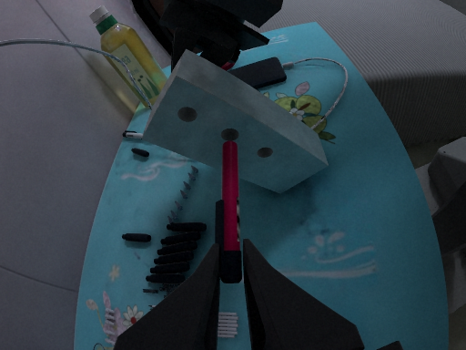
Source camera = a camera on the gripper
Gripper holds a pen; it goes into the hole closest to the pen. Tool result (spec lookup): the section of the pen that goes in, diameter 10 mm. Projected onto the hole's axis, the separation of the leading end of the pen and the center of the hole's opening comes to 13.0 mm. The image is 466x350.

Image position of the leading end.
(229,145)
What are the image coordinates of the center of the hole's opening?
(229,134)
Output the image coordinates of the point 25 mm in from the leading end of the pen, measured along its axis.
(230,179)
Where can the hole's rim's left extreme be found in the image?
(220,135)
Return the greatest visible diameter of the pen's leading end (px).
15
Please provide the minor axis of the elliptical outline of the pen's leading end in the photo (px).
9
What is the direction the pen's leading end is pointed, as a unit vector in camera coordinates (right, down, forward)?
[-0.01, -0.89, 0.45]
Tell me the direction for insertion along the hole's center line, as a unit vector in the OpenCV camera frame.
[-0.02, -0.83, 0.56]
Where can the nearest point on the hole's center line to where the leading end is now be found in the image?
(230,148)
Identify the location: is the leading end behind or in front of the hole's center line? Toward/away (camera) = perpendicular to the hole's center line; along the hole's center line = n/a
In front
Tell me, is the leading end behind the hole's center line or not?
No
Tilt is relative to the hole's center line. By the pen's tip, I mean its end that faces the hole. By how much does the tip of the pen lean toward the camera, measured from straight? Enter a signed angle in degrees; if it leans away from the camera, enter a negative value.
7.0°
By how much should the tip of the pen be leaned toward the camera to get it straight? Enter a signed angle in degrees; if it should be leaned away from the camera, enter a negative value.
-7.0°
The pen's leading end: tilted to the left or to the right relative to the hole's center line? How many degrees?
0.4 deg right
